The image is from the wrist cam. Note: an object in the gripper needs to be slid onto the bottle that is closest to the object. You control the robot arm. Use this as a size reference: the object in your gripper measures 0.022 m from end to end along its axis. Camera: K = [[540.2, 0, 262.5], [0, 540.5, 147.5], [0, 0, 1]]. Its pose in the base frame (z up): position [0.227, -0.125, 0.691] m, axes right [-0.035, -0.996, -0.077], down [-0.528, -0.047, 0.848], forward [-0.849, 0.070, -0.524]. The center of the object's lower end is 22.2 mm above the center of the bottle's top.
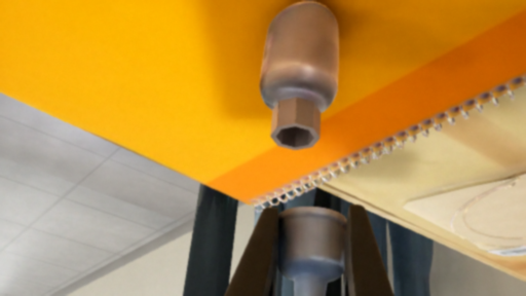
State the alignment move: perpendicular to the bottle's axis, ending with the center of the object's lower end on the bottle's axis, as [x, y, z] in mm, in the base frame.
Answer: [2.3, 5.1, 0.0]

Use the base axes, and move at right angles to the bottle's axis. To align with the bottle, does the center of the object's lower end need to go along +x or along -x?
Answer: +x

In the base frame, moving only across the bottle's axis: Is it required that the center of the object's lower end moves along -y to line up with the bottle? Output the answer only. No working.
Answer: no

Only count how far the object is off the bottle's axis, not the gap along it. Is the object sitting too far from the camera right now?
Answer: Yes

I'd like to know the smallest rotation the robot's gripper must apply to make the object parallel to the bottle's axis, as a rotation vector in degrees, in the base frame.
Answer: [0, 0, 0]

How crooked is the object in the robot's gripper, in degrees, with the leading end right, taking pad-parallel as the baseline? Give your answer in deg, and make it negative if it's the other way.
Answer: -1
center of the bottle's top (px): (295, 137)
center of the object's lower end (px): (311, 220)
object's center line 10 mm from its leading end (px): (310, 260)
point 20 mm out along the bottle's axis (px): (291, 207)
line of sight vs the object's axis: 66°
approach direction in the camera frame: [0.08, -0.85, 0.52]
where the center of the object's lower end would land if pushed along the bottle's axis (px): (314, 143)
